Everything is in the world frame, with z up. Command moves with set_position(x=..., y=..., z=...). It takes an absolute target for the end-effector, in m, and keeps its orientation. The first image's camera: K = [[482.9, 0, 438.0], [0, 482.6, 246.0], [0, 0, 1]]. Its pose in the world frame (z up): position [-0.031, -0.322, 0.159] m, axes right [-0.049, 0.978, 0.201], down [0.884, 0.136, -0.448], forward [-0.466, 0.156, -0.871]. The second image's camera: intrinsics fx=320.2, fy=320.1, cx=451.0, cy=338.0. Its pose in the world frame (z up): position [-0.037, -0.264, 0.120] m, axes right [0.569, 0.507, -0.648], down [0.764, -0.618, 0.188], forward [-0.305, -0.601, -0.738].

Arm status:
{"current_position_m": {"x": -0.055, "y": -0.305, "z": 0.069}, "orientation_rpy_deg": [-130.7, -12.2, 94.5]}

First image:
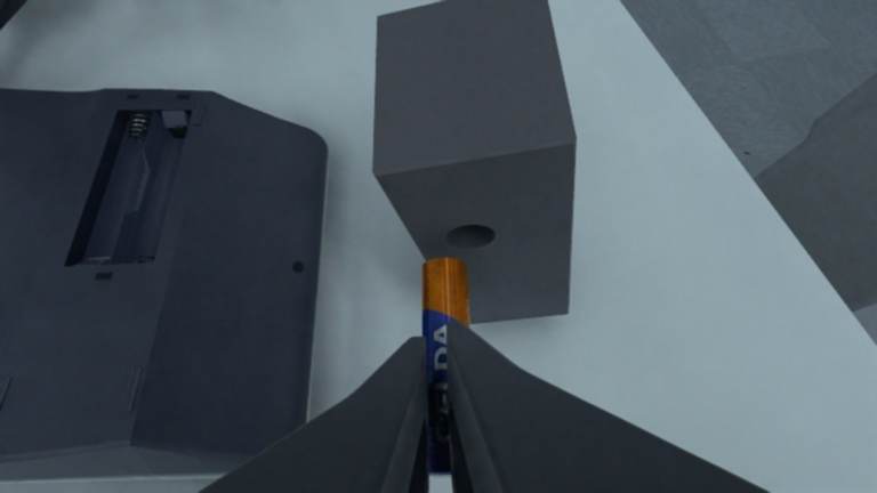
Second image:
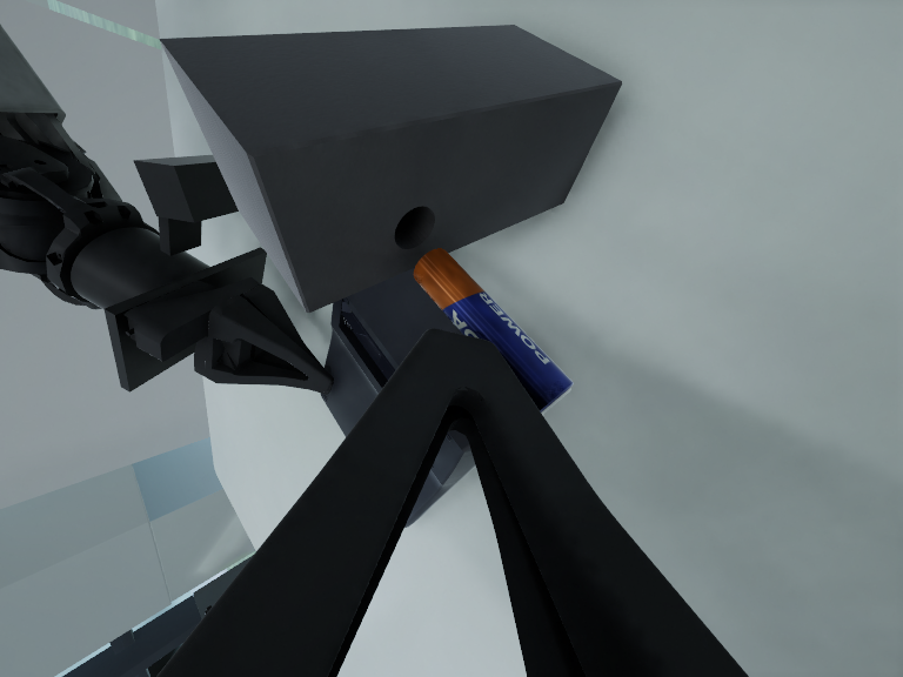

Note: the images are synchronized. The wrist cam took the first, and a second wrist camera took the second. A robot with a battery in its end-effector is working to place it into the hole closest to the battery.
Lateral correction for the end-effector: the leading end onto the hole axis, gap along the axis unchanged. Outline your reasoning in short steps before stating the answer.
Now at {"x": -0.055, "y": -0.305, "z": 0.069}
Move by {"x": -0.001, "y": 0.006, "z": 0.003}
x: -0.055 - 0.001 = -0.056
y: -0.305 + 0.006 = -0.299
z: 0.069 + 0.003 = 0.072
Answer: set_position(x=-0.056, y=-0.299, z=0.072)
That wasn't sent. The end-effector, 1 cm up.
set_position(x=-0.055, y=-0.305, z=0.079)
